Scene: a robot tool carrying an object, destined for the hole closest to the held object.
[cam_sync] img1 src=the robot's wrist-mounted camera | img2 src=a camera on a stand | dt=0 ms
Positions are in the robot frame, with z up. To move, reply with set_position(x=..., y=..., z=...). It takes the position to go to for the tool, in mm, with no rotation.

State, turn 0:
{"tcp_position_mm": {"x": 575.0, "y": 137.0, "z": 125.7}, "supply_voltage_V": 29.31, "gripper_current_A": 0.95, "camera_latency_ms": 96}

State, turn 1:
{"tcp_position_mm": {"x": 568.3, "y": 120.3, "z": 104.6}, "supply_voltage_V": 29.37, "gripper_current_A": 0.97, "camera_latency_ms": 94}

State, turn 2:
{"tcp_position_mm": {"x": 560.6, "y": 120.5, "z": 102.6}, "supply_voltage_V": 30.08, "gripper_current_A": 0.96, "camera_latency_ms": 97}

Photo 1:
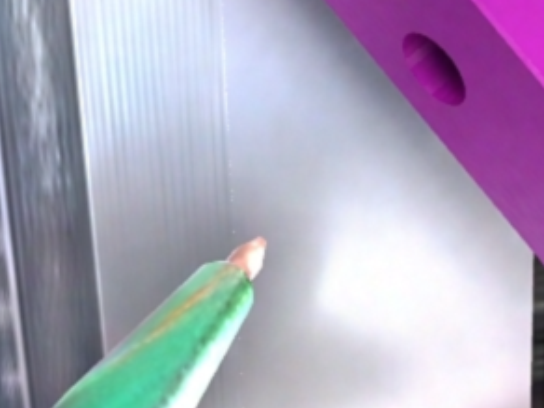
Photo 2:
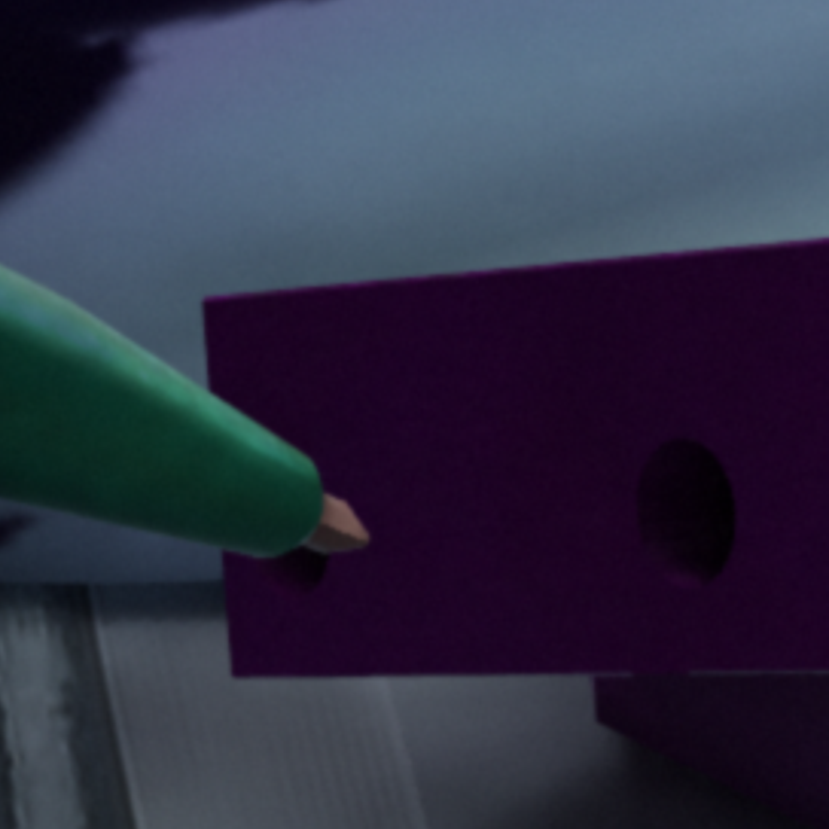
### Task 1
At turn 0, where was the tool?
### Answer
{"x": 575.0, "y": 137.0, "z": 125.7}
